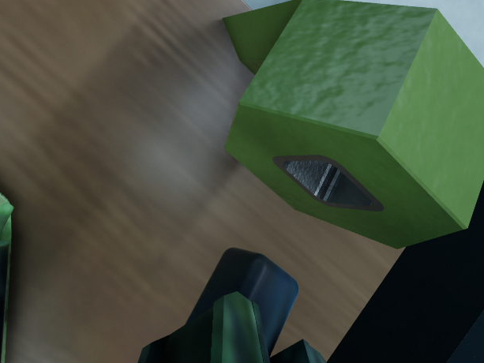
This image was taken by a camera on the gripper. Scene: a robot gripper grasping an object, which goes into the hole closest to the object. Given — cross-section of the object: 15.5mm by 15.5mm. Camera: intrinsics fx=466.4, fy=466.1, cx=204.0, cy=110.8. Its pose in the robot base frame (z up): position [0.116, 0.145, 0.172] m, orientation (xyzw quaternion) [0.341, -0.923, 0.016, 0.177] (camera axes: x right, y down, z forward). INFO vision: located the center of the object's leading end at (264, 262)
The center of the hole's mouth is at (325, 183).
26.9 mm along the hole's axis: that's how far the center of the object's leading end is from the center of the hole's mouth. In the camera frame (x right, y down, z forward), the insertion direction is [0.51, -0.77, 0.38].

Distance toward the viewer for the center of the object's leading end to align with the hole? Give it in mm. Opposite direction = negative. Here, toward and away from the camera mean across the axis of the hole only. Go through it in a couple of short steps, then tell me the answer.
Leading end at (264, 262), hole at (325, 183)
Gap along the axis ≈ 26.9 mm
Pushed straight in, it lands at (312, 169)
Its miss has a component of 6.6 px toward the viewer
Scale that way ≈ 1.46 px/mm
Offset = 6.6 / 1.46 = 4.5 mm
So: -4.5
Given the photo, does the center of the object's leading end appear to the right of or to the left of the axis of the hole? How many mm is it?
Left, 4.5 mm
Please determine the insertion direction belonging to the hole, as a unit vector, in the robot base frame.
[0.01, -0.97, -0.26]
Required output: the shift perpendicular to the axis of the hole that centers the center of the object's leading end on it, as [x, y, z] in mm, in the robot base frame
[-6.3, 0.1, -0.9]
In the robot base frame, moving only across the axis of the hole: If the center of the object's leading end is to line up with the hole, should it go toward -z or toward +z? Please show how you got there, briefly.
Move to the right ≈ 4.5 mm, along [-0.79, -0.17, 0.58]
Move away from the viewer ≈ 4.5 mm, along [-0.61, 0.20, -0.77]
z: 4.5 × 0.58 + 4.5 × -0.77 = -0.9 mm
So: -z
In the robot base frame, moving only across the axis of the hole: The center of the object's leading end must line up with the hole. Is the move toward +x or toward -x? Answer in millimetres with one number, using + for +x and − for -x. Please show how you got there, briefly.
Move to the right ≈ 4.5 mm, along [-0.79, -0.17, 0.58]
Move away from the viewer ≈ 4.5 mm, along [-0.61, 0.20, -0.77]
x: 4.5 × -0.79 + 4.5 × -0.61 = -6.3 mm
So: -6.3
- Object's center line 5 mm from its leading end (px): (255, 281)
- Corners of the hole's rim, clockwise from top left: (277, 161), (329, 160), (378, 206), (322, 202)
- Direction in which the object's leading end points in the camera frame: [0.50, -0.77, 0.40]
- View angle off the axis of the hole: 68°
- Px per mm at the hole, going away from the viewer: 1.4
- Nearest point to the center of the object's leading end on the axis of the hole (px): (280, 275)
